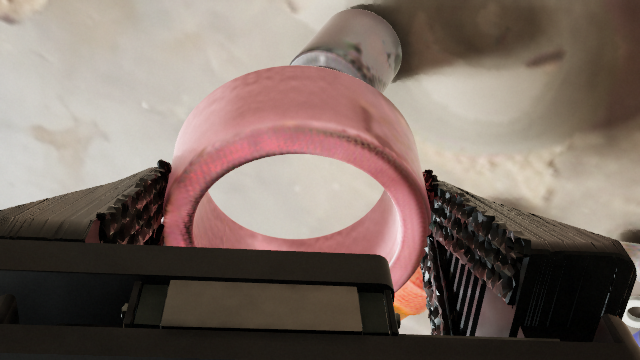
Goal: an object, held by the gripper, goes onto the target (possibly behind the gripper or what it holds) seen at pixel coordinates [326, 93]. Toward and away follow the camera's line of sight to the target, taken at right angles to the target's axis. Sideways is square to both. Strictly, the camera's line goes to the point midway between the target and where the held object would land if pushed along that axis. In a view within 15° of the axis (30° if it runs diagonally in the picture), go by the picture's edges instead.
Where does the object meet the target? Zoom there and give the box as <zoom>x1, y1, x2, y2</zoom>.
<zoom>110, 20, 450, 360</zoom>
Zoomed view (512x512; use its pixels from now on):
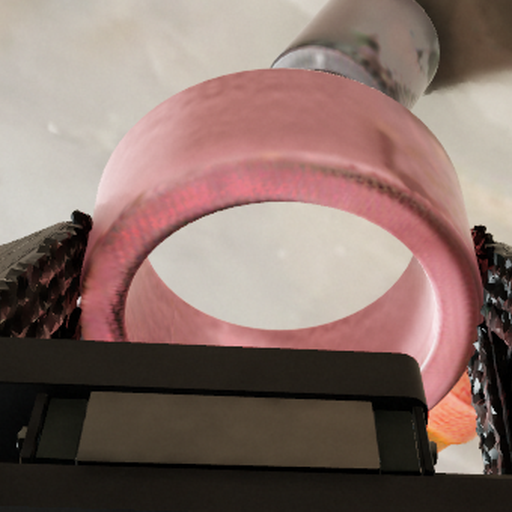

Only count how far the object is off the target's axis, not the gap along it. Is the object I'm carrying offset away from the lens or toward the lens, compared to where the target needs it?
It's offset away from the lens.

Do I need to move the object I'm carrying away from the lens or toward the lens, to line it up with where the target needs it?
I need to move it toward the lens.

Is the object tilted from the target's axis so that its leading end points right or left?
left

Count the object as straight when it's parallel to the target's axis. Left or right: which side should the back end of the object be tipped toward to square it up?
Left
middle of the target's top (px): (326, 110)
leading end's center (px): (280, 225)
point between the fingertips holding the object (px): (280, 259)
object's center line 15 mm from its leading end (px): (281, 276)
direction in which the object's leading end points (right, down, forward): [-0.03, -0.63, 0.78]
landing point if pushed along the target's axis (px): (318, 173)
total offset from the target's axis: 15.5 mm
